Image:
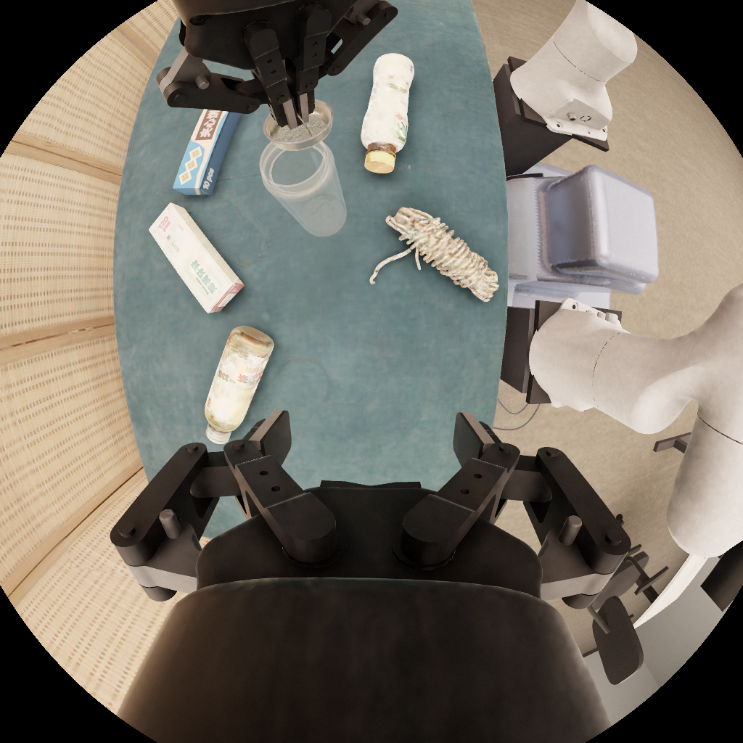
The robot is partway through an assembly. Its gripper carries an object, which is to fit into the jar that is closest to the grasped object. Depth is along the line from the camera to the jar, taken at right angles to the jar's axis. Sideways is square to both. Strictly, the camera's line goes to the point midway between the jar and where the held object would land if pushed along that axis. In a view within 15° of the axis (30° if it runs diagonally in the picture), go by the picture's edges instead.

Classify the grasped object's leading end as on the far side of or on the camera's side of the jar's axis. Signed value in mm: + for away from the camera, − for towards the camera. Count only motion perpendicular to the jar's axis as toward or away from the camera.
3
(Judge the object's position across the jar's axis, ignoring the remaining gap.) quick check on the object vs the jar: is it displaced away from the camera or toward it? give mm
away from the camera, 3 mm
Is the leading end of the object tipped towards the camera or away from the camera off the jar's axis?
Towards
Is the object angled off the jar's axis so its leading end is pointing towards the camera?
Yes
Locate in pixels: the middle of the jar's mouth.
(291, 157)
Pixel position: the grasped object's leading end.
(301, 131)
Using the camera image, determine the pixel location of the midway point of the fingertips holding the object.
(292, 113)
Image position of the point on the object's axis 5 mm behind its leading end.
(300, 127)
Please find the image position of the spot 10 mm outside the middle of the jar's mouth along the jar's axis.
(288, 152)
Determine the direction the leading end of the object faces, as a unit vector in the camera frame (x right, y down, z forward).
[-0.02, -0.05, 1.00]
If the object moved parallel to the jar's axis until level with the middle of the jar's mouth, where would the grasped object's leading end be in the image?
(307, 147)
